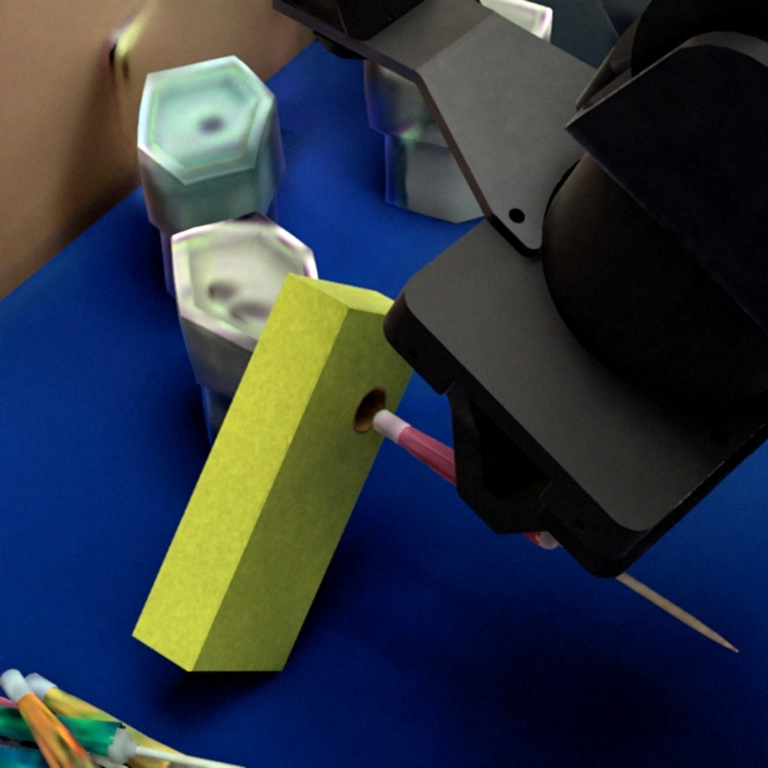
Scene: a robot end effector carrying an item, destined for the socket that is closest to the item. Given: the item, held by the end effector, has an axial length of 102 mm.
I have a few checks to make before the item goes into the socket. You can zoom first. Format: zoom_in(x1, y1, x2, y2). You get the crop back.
zoom_in(340, 330, 480, 470)
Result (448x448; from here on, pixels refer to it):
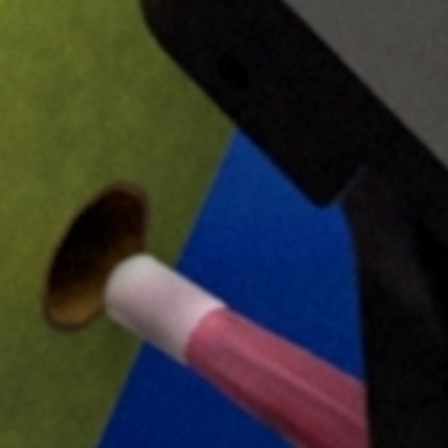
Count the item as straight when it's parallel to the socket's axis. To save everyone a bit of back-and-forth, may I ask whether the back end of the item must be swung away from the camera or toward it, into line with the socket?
Toward
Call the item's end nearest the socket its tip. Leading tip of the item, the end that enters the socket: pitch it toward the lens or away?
Away
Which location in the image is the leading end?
(118, 279)
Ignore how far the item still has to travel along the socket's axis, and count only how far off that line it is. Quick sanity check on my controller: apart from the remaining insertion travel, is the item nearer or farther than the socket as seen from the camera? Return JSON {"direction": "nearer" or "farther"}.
{"direction": "farther"}
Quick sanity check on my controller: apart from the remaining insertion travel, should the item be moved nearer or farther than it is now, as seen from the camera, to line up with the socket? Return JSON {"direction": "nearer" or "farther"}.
{"direction": "nearer"}
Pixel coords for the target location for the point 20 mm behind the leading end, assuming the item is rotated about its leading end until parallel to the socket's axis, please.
(333, 399)
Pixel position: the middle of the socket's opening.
(95, 256)
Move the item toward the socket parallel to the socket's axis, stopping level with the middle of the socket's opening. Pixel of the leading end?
(101, 269)
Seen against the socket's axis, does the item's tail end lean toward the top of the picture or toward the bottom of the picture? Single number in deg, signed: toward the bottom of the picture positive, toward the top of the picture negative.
4
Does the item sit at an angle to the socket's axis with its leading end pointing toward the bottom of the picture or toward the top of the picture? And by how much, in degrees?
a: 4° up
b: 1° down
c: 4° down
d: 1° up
a
